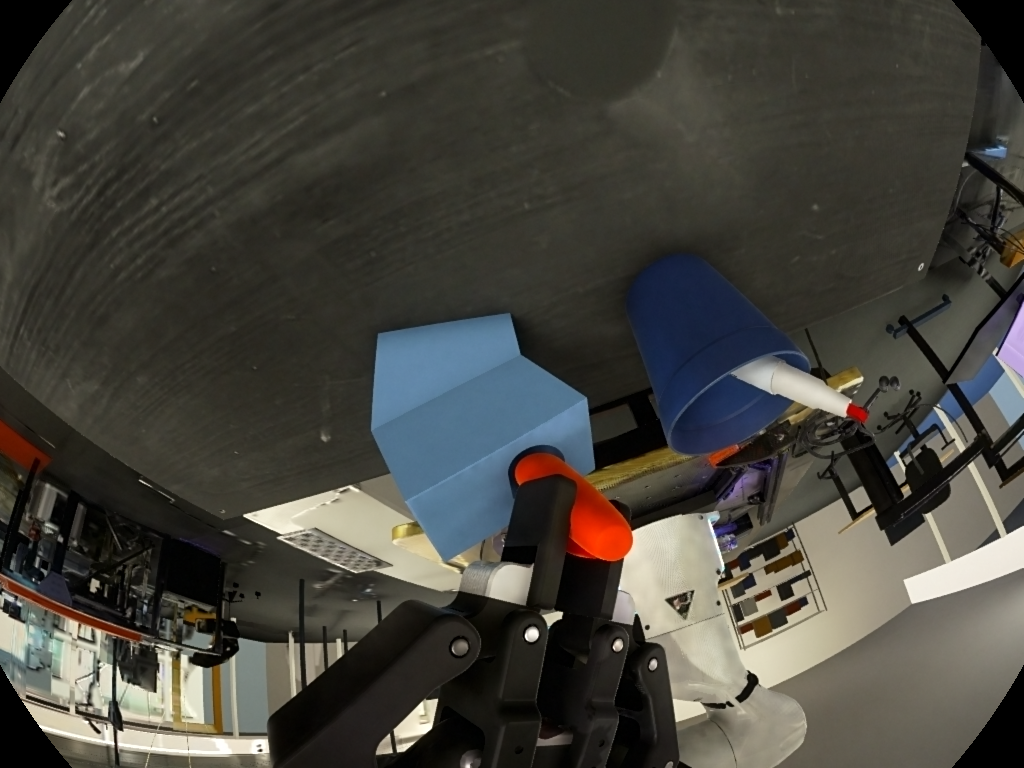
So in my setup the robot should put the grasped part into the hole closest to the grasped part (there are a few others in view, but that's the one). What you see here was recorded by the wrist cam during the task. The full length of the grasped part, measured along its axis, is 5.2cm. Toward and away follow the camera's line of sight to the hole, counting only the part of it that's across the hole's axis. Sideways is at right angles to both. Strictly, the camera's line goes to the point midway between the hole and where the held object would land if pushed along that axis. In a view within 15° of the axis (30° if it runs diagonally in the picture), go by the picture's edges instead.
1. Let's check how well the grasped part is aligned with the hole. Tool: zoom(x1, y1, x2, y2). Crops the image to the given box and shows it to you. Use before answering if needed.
zoom(410, 380, 670, 640)
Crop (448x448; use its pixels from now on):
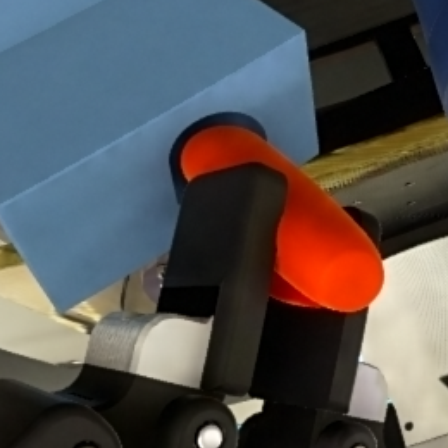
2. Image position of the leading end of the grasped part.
(226, 166)
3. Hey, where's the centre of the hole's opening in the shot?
(218, 156)
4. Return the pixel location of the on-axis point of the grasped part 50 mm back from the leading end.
(350, 283)
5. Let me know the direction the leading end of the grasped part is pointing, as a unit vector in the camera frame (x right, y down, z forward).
[-0.32, -0.17, 0.93]
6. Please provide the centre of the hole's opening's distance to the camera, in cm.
15.3 cm
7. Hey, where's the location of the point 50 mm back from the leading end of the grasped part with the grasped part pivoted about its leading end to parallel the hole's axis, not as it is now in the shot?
(386, 319)
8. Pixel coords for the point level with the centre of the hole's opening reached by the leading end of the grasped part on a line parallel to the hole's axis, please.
(216, 156)
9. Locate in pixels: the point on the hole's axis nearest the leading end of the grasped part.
(228, 166)
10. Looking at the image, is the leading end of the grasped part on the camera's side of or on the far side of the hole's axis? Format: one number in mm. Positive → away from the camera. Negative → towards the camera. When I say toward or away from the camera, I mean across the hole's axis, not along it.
0
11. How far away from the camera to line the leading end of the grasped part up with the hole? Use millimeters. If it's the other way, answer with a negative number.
0
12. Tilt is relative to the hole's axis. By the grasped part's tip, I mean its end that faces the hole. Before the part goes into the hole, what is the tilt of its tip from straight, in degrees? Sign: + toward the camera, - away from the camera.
-19°
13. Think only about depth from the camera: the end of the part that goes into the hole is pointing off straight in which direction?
Away from the camera
